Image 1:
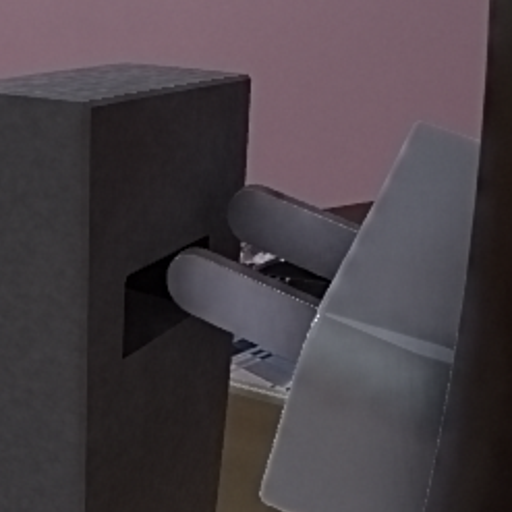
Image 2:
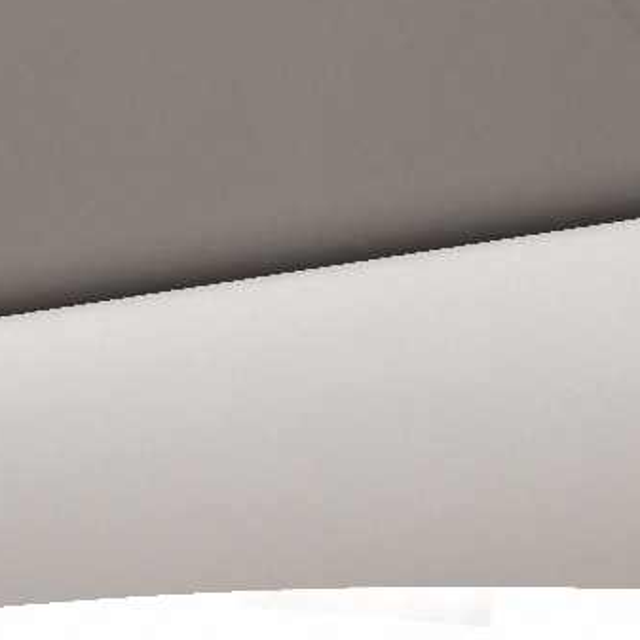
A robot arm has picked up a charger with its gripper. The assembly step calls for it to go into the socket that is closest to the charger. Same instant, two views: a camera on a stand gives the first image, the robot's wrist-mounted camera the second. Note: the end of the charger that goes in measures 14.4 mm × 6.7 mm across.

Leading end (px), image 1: [199, 235]
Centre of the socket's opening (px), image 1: [168, 293]
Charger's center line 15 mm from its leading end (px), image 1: [352, 292]
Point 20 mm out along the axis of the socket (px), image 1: [372, 344]
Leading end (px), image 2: [337, 605]
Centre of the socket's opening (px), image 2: [367, 572]
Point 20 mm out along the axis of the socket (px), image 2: [398, 266]
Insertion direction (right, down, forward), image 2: [-0.06, 0.89, 0.44]
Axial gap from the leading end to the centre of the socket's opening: 0.002 m
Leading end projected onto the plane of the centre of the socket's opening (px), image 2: [334, 635]
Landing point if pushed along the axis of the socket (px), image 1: [180, 231]
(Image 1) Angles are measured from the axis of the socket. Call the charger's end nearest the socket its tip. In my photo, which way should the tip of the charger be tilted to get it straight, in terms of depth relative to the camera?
Away from the camera
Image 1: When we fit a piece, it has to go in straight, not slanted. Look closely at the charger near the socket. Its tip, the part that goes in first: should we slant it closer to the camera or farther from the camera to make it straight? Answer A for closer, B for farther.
B
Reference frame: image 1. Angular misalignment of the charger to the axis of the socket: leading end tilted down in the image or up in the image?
Up
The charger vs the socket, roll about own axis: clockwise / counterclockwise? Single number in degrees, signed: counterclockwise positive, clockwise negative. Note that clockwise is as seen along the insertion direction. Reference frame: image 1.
14
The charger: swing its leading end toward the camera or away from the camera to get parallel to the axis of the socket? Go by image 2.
Away
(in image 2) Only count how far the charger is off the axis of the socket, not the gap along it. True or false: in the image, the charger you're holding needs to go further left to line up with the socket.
False
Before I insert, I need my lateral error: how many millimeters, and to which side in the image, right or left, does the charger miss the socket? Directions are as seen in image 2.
1 mm, left
